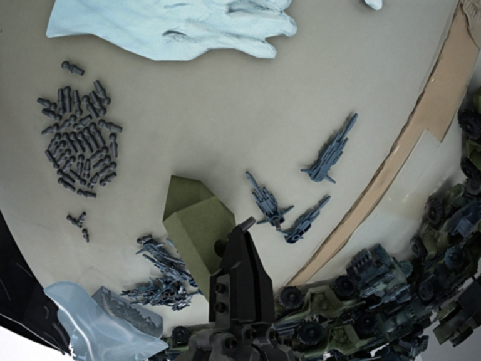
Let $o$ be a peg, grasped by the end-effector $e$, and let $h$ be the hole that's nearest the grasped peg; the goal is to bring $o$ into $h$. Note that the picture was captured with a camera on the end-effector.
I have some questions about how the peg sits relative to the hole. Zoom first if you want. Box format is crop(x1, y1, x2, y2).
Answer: crop(170, 210, 270, 310)
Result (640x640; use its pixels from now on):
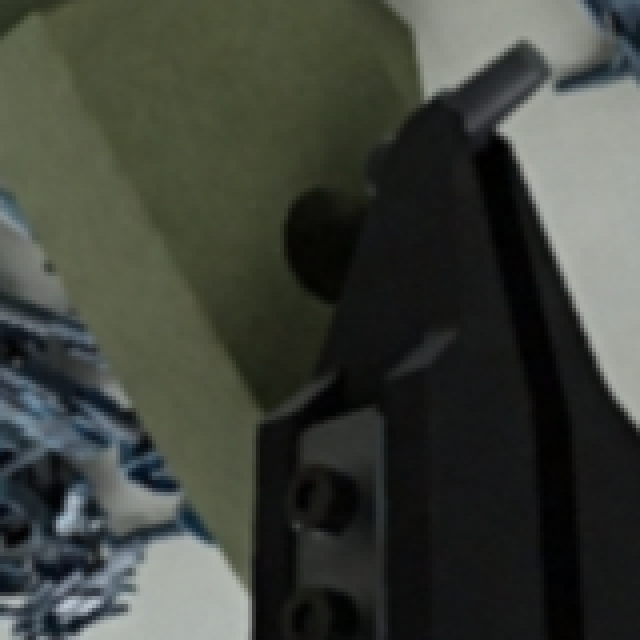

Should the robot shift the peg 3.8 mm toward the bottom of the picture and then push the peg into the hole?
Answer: No. Swing the peg's rear end 14° toward the bottom of the picture and 21° to the near side, pivoting on its leading end. Then make that move, and slide it straight in.

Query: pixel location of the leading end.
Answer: [372, 191]

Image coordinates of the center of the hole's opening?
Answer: [335, 245]

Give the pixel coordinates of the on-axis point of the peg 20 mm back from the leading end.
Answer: [513, 78]

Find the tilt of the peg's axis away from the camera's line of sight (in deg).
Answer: 62°

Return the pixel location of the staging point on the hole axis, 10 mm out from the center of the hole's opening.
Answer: [391, 223]

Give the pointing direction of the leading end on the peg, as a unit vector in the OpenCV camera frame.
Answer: [-0.71, 0.65, 0.27]

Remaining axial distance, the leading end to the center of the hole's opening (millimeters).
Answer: 7.5 mm

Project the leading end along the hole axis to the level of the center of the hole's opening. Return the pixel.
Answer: [332, 208]
